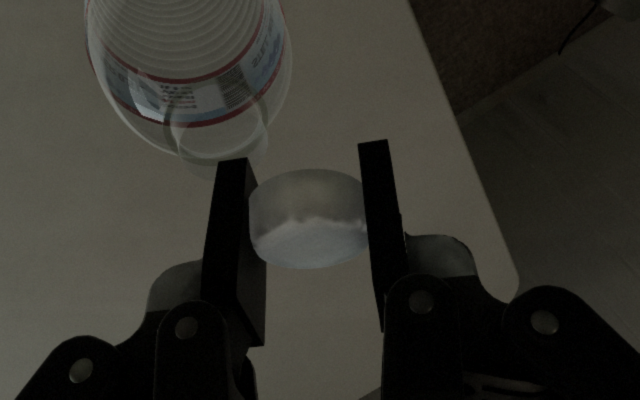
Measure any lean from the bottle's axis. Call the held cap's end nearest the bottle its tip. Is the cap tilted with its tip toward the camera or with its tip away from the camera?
It's tilted 13.1° with its tip toward the camera.

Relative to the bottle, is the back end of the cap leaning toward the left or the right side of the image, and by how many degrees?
Toward the left side, 16.7 degrees

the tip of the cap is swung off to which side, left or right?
right

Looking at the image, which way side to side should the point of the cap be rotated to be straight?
Left

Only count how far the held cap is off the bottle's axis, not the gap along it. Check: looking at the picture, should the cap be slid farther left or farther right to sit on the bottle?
Farther left

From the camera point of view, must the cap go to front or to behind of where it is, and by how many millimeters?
To front, 7.6 mm

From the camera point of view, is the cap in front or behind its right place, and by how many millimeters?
Behind, 7.6 mm

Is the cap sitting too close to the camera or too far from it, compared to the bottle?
Too far
